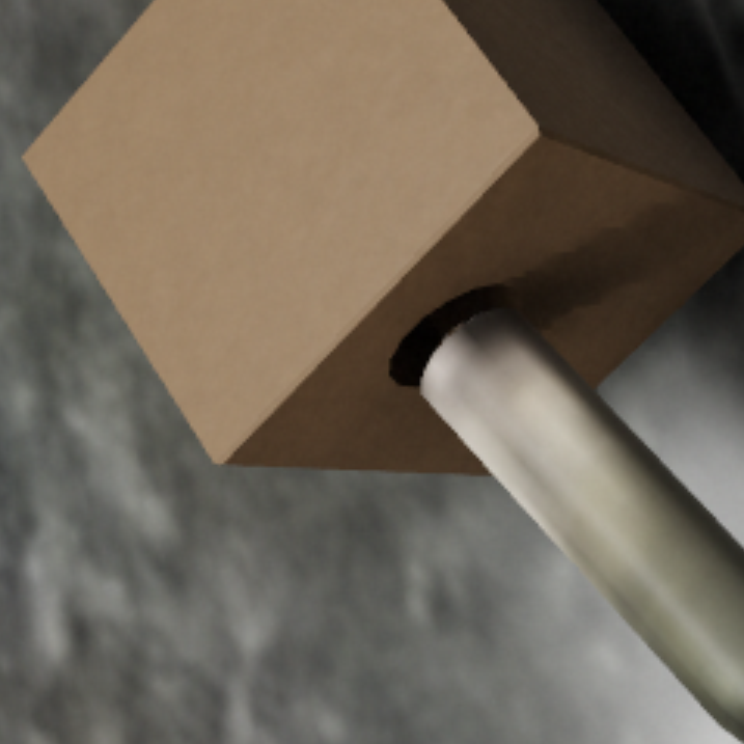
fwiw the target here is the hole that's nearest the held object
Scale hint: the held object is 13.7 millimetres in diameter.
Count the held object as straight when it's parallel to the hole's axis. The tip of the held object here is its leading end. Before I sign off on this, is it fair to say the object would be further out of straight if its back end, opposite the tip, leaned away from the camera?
No

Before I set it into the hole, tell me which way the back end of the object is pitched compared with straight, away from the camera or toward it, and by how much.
Toward the camera by 3°

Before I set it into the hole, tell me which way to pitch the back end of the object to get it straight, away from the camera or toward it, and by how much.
Away from the camera by 3°

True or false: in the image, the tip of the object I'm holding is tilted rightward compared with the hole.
False

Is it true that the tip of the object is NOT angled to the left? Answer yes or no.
no

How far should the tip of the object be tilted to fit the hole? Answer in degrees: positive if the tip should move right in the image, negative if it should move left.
+7°
